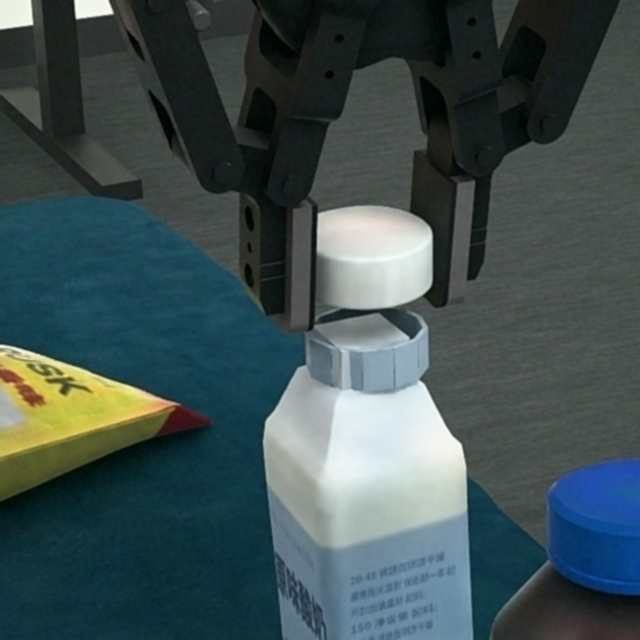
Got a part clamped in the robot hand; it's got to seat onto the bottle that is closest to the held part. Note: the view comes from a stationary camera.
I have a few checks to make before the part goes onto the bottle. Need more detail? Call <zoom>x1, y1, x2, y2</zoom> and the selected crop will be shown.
<zoom>250, 140, 500, 390</zoom>
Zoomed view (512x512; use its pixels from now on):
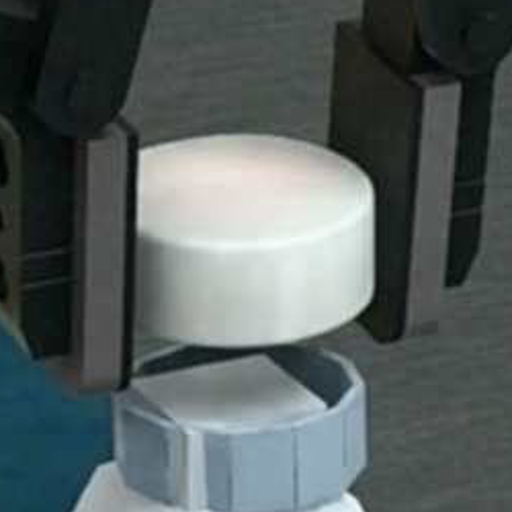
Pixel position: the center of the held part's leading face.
(232, 288)
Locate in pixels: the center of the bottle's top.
(237, 384)
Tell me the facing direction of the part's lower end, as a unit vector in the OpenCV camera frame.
[0.01, 0.90, 0.43]
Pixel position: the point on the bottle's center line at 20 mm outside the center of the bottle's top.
(233, 238)
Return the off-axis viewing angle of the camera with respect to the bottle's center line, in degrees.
67
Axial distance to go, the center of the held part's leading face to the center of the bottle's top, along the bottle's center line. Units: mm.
12 mm
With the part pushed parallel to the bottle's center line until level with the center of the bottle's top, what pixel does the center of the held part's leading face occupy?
(234, 378)
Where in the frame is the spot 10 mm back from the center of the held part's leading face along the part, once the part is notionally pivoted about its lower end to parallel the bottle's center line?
(230, 215)
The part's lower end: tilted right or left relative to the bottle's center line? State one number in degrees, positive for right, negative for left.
-1
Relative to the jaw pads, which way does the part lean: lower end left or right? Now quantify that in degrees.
1° right
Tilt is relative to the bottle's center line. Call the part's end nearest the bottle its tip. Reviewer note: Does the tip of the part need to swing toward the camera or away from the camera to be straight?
The tip needs to swing 3° toward the camera.
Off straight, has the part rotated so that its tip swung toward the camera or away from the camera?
Away from the camera
